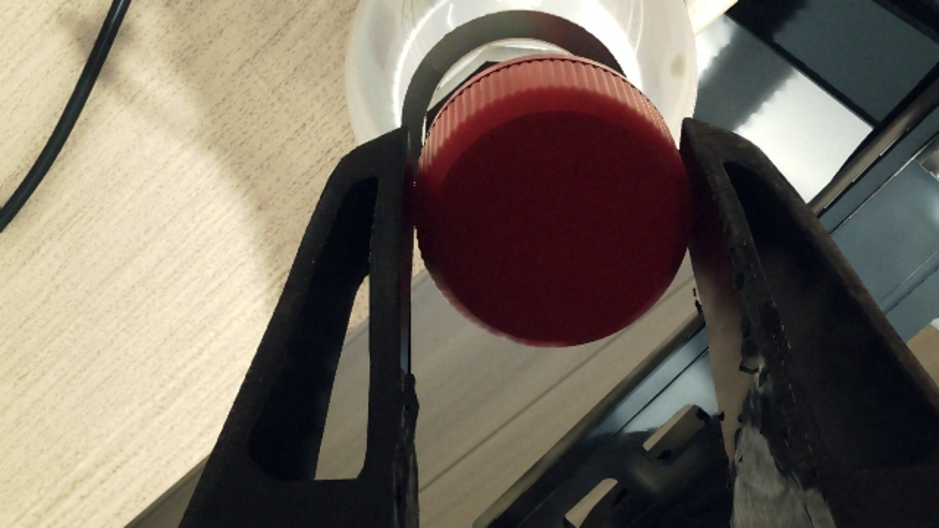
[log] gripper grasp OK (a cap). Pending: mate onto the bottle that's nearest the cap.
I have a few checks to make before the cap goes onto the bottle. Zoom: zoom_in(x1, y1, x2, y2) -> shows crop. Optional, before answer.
zoom_in(370, 0, 780, 410)
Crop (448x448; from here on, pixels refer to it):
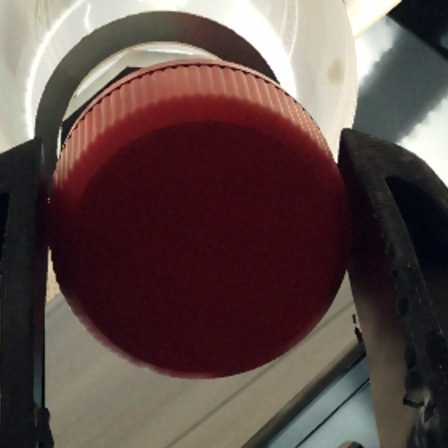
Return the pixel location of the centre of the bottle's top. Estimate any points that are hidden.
[161, 172]
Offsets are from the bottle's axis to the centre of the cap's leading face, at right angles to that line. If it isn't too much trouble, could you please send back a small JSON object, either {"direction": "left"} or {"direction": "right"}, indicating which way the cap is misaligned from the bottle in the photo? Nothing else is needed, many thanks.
{"direction": "right"}
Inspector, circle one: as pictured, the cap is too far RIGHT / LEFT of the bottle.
Right
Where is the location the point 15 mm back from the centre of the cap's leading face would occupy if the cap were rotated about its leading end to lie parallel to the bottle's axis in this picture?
[195, 236]
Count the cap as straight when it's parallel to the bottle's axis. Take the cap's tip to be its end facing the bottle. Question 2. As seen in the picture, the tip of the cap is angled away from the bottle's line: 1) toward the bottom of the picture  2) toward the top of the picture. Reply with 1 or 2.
2
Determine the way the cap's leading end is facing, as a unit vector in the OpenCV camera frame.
[0.01, -0.39, 0.92]
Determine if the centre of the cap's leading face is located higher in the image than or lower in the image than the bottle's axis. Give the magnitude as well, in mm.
lower, 1.1 mm
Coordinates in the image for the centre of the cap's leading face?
[192, 197]
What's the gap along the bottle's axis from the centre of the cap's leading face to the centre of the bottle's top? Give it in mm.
Unclear when looking along the axis: about 0 to 10 mm. A look from the side would settle it.
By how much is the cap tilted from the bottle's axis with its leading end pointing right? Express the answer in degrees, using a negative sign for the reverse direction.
-2
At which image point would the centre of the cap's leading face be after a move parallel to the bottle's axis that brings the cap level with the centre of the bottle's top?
[191, 181]
